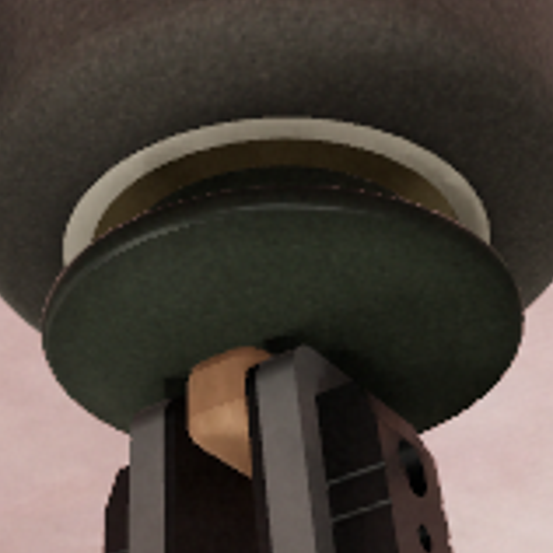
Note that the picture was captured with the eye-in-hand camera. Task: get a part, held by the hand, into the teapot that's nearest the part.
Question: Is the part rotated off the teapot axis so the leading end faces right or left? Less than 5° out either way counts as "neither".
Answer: neither
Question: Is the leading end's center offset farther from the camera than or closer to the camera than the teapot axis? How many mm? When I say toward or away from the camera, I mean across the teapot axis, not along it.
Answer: 4.0 mm closer
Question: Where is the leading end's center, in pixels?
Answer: [277, 267]
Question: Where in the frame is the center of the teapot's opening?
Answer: [275, 263]
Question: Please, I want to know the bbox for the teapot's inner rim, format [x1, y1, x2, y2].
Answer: [90, 139, 462, 359]
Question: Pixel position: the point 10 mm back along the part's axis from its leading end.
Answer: [280, 331]
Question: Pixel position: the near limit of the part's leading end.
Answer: [272, 164]
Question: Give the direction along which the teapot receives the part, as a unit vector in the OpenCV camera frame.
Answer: [-0.01, -0.77, 0.64]
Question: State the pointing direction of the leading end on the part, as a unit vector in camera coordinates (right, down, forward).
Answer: [-0.01, -0.76, 0.64]
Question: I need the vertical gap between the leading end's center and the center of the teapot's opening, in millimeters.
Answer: 3.6
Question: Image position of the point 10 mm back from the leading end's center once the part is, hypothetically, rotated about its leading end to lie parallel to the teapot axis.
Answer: [280, 331]
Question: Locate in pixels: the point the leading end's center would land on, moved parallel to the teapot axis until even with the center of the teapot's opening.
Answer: [276, 245]
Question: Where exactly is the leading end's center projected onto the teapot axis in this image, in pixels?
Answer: [276, 284]
